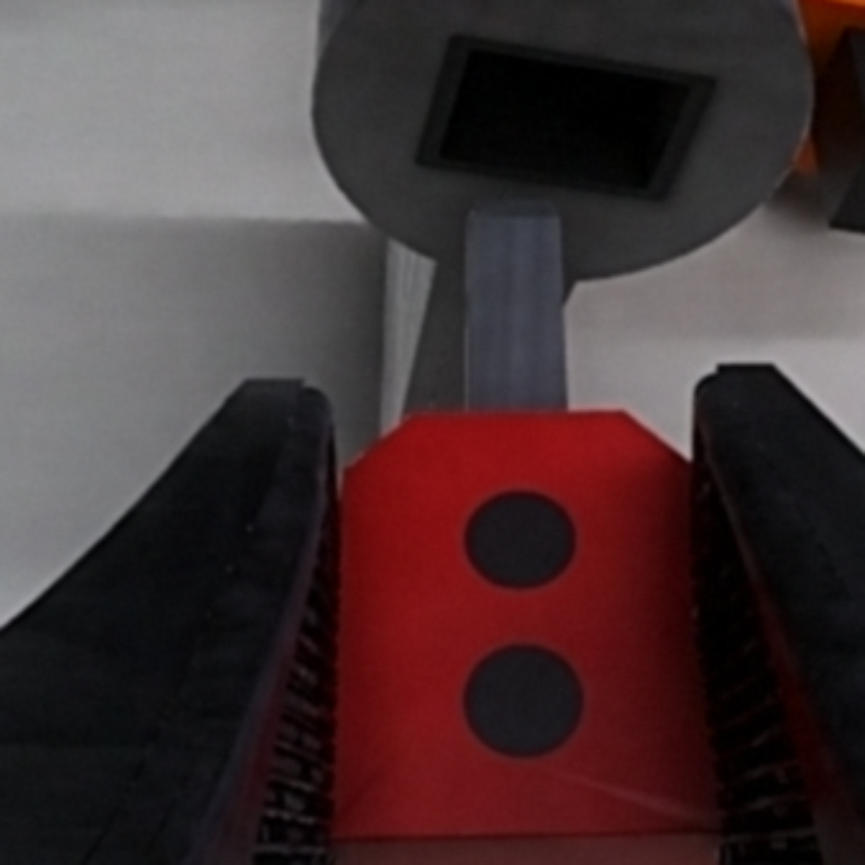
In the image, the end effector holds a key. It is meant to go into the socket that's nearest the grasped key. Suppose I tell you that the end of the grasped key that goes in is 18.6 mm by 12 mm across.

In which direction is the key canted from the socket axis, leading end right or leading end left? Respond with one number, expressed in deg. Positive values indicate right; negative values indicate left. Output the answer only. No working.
1

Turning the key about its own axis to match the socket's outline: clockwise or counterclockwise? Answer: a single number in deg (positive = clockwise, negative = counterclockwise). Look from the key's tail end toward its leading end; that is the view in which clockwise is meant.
14

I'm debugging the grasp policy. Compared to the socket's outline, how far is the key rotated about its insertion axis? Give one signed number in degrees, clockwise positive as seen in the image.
-14°

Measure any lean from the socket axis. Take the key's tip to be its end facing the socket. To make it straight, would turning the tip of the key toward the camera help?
No

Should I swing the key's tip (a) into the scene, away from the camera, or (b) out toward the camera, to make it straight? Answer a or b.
a

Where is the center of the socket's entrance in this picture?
[562, 122]

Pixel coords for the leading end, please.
[513, 202]

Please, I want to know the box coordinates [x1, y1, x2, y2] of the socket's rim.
[437, 48, 693, 190]

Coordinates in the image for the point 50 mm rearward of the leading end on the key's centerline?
[524, 753]

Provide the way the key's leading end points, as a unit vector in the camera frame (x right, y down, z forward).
[-0.02, -0.73, 0.68]

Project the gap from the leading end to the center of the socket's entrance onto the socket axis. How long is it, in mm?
9 mm

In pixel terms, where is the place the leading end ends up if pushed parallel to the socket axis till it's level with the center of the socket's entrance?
[510, 133]

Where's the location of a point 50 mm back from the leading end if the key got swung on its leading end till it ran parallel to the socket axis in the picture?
[531, 741]

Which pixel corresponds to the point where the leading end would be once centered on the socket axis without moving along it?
[567, 191]
